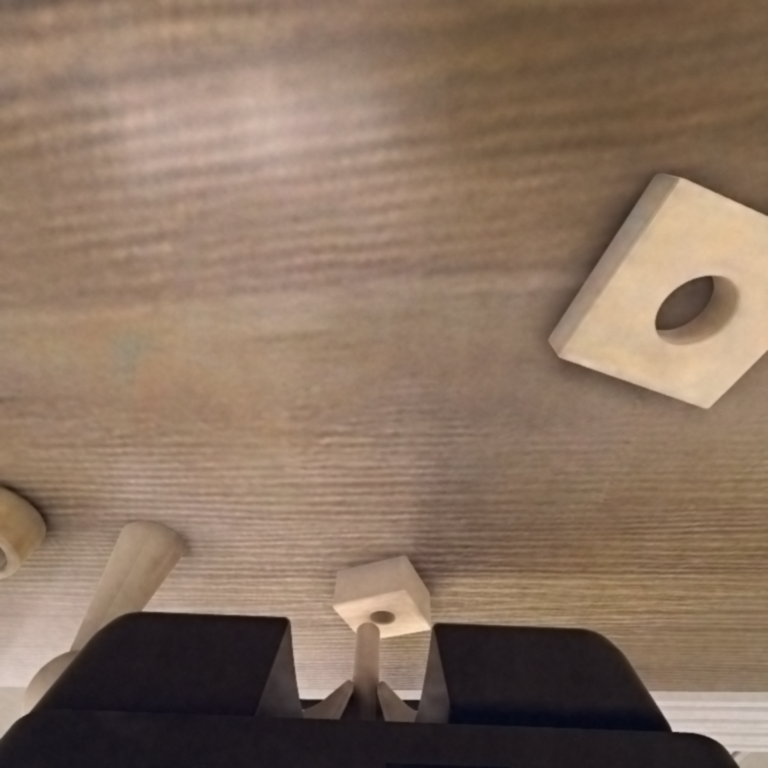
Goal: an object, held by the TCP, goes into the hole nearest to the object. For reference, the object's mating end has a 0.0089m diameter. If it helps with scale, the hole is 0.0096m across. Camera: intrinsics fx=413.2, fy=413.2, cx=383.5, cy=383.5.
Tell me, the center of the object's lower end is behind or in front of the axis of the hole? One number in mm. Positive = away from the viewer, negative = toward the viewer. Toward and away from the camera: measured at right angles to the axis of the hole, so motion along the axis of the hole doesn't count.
-0.9

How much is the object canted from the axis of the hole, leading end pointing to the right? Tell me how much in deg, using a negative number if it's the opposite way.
-0.5

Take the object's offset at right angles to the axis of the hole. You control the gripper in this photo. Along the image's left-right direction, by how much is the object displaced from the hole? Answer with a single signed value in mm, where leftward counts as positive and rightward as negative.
+5.3 mm

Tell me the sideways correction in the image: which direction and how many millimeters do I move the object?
Right, 5.3 mm

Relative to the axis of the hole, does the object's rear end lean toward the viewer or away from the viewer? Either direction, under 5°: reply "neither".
toward

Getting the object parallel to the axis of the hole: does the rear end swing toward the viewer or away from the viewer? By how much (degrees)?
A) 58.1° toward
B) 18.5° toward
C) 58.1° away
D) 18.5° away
D

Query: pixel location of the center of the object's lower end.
x=368, y=631

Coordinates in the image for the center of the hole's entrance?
x=382, y=618

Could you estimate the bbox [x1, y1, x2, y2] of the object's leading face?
[356, 621, 380, 640]

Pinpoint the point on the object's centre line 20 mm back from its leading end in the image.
x=365, y=682

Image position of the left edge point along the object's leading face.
x=356, y=630

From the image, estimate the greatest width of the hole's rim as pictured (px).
25

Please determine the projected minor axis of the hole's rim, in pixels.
13

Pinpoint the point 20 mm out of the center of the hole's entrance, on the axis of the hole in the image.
x=380, y=677

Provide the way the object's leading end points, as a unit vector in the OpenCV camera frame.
[0.01, -0.25, 0.97]

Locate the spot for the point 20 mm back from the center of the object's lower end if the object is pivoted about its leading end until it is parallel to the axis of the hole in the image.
x=364, y=694

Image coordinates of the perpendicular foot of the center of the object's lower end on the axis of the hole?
x=382, y=633
